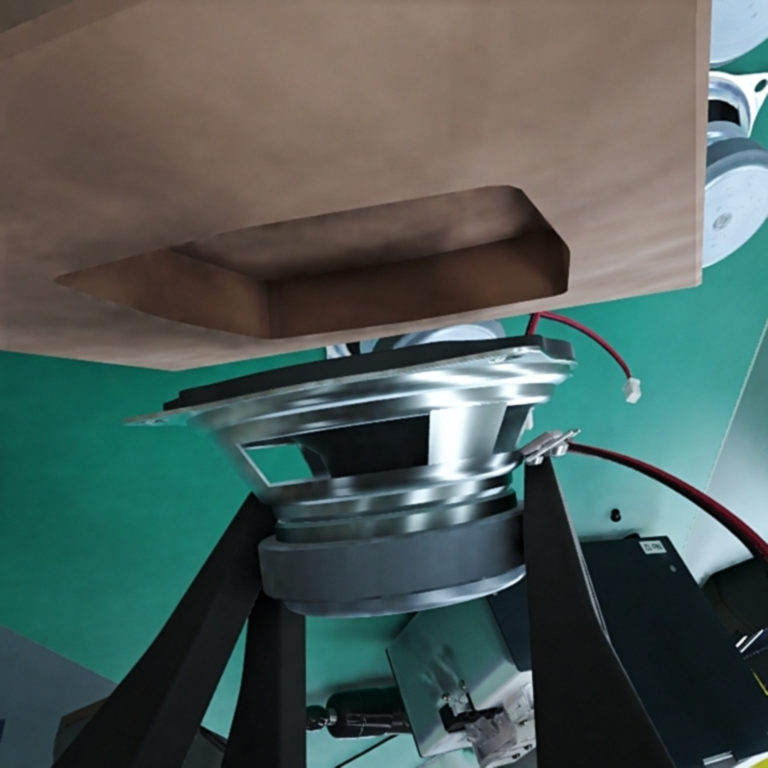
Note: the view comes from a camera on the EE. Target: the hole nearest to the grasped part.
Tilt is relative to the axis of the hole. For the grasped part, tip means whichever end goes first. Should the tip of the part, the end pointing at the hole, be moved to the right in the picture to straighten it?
Yes
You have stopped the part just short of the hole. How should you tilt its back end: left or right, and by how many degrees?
Left, 3°
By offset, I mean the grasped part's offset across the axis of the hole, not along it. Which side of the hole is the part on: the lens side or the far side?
the far side
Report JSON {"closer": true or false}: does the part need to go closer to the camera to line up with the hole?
{"closer": true}
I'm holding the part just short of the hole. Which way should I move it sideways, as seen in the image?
Left.
